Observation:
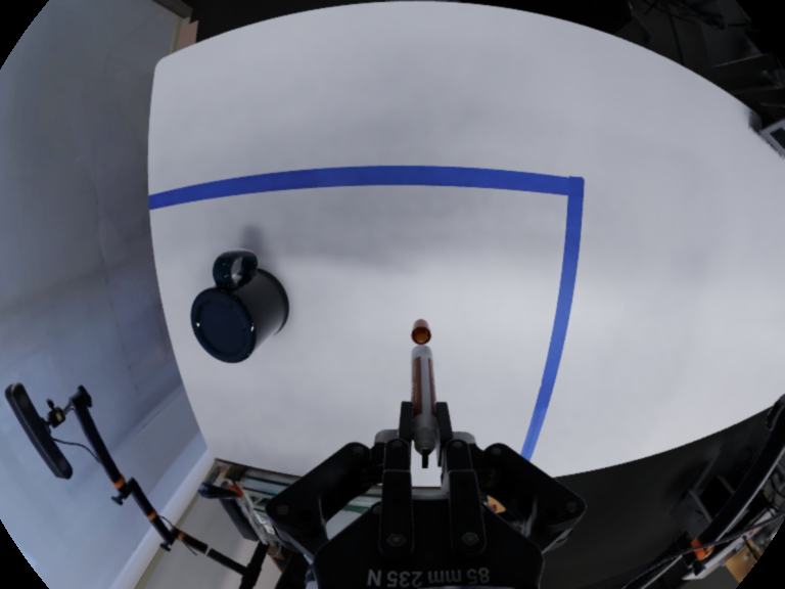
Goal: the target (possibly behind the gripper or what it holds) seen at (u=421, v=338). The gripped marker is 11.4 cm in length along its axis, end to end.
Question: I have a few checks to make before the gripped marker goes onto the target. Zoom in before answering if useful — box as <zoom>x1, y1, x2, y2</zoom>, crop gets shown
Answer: <zoom>380, 310, 490, 420</zoom>
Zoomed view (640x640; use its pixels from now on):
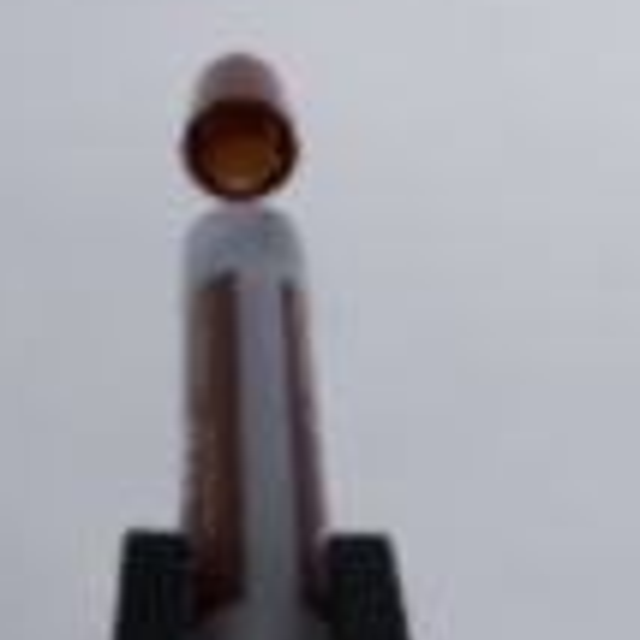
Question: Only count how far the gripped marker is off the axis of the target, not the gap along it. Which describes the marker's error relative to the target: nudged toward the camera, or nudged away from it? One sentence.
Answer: It's nudged away from the camera.
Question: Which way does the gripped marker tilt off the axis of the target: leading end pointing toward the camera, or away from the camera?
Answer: toward
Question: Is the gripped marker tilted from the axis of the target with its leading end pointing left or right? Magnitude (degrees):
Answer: left, 0.4°
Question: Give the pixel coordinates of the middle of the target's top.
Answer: (240, 165)
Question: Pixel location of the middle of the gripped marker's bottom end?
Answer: (243, 254)
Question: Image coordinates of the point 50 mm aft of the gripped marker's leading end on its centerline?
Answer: (252, 475)
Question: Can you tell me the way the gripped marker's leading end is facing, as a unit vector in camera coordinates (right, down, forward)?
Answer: [0.06, -0.36, 0.93]
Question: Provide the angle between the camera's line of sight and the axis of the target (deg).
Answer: 24.8°
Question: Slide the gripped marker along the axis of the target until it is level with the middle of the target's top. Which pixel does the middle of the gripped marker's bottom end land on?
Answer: (240, 184)
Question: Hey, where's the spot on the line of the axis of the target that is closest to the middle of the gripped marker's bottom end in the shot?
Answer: (242, 233)
